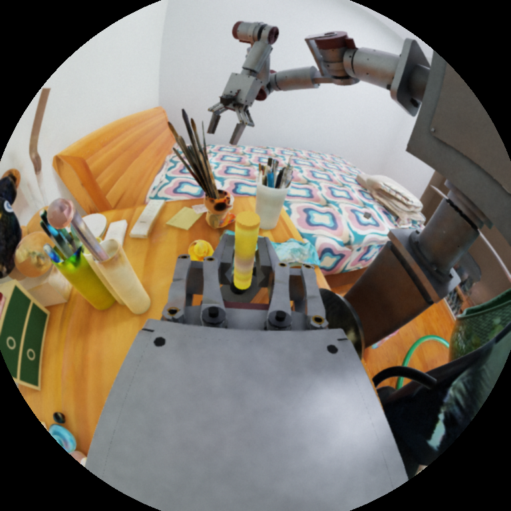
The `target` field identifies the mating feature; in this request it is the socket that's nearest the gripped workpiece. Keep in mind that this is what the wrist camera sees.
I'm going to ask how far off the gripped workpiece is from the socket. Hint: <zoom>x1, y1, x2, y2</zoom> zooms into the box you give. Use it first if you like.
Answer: <zoom>190, 220, 290, 320</zoom>
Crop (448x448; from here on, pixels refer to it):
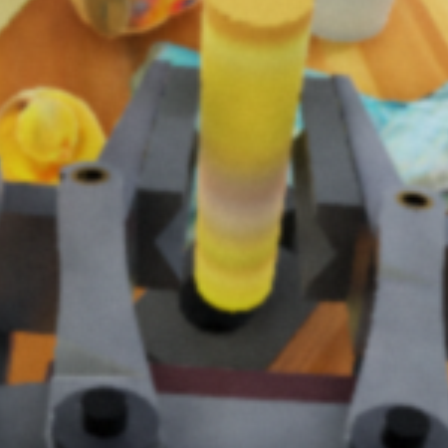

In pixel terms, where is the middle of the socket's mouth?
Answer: (217, 300)

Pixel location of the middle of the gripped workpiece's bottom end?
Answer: (233, 279)

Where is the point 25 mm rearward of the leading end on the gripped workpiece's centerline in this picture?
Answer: (238, 227)

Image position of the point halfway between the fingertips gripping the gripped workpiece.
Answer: (248, 112)

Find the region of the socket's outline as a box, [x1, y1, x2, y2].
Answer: [178, 269, 255, 333]

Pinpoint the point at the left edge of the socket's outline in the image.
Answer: (178, 295)

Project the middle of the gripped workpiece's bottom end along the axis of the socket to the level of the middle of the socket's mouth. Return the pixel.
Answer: (232, 294)

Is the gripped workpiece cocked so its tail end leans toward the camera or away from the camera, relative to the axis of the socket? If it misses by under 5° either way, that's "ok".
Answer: ok

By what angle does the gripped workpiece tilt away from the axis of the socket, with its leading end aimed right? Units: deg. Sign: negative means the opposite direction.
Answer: +1

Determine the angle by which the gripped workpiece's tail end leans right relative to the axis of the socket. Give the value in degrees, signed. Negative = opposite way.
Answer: -1

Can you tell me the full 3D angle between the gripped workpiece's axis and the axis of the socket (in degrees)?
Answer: 2°
